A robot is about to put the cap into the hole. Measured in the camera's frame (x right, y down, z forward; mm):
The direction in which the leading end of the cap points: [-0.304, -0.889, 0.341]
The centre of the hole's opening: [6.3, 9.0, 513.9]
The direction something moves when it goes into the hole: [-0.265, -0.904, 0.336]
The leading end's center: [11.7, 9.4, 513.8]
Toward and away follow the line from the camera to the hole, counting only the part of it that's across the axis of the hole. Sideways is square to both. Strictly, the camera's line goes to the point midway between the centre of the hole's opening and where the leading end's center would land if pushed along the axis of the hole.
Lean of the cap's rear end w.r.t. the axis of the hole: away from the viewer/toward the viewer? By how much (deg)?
0°
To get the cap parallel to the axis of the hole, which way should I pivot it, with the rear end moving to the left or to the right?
left
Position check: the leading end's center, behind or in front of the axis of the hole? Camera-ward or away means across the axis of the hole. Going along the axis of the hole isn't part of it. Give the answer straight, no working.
behind
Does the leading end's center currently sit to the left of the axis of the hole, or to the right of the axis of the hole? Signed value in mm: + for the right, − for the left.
5.1
